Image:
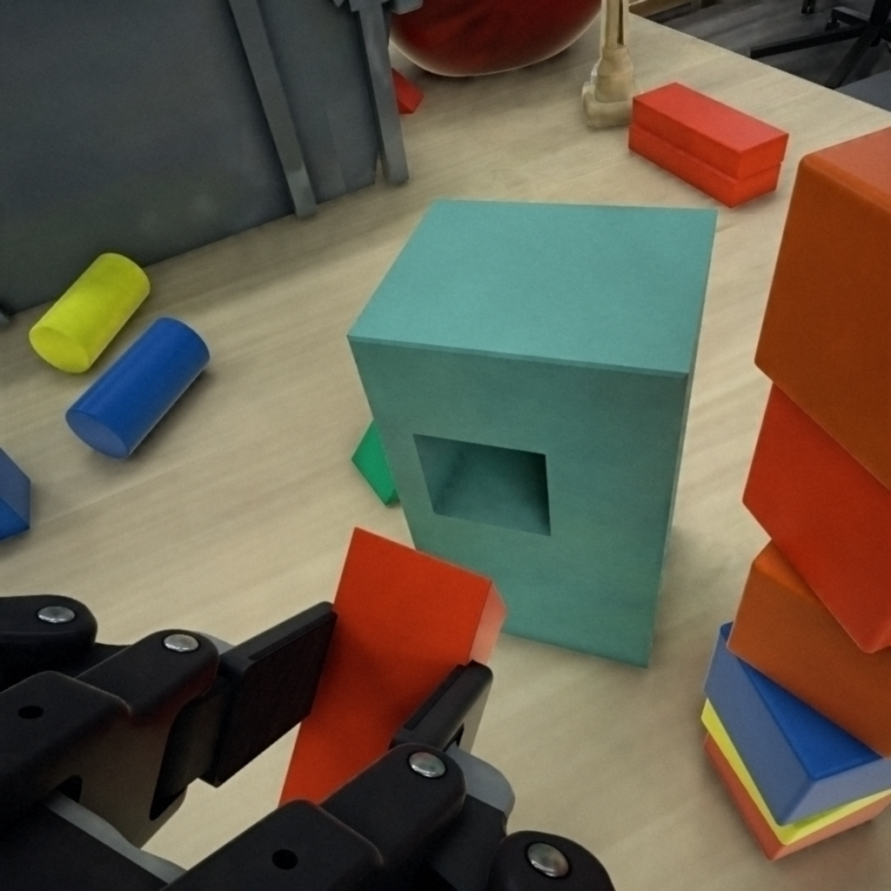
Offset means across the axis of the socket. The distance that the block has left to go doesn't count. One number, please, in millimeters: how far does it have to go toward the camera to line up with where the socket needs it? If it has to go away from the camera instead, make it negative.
-2.5 mm
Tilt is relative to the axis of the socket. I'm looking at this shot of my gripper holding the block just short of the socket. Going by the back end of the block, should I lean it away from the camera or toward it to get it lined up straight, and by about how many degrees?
Toward the camera, 19°
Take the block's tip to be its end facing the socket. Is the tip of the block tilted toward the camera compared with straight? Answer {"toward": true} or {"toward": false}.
{"toward": true}
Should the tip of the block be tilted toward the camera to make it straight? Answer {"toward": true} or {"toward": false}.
{"toward": false}
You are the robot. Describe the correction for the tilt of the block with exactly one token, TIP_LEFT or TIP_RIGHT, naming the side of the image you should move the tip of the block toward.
TIP_LEFT
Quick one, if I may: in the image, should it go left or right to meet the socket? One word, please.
right
